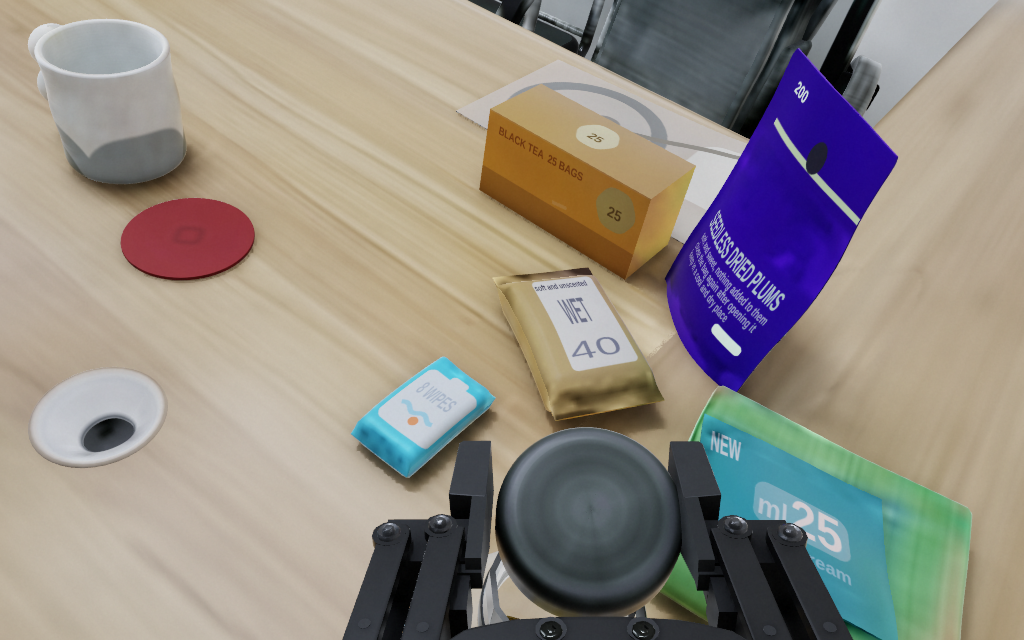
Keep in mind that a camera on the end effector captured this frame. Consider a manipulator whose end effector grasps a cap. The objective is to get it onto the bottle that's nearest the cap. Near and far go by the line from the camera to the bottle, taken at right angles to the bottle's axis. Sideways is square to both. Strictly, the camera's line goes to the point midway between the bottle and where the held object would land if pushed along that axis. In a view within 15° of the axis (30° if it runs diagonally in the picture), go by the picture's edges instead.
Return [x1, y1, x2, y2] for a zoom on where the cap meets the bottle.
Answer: [400, 320, 720, 640]
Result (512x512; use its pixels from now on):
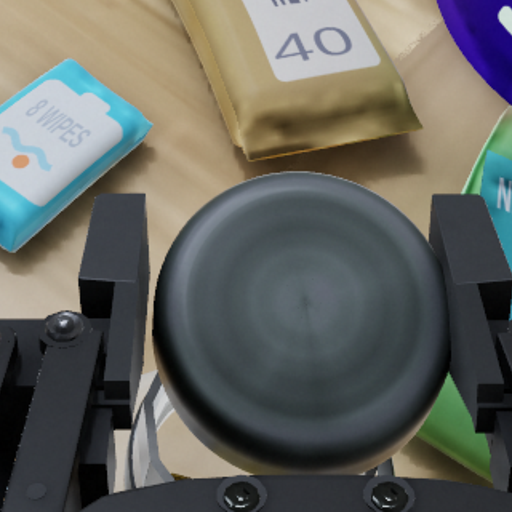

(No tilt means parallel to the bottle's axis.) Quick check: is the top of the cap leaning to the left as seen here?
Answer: Yes.

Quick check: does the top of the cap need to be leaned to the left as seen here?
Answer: No.

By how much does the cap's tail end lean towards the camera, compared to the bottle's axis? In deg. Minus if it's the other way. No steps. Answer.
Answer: +15

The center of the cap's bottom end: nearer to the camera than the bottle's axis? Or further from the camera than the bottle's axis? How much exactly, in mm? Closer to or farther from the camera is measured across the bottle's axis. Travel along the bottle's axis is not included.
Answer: Further, 7 mm

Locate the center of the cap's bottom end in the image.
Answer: (298,332)

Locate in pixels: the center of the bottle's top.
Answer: (263,424)

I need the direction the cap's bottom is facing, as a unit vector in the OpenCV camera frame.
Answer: [0.00, 0.53, 0.84]

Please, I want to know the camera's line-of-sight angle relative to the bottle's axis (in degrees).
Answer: 29°

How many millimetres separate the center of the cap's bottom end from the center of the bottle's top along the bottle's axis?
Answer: 14 mm

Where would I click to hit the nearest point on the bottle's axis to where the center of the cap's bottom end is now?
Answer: (283,376)

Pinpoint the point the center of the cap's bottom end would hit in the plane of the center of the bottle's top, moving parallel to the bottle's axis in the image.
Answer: (278,382)
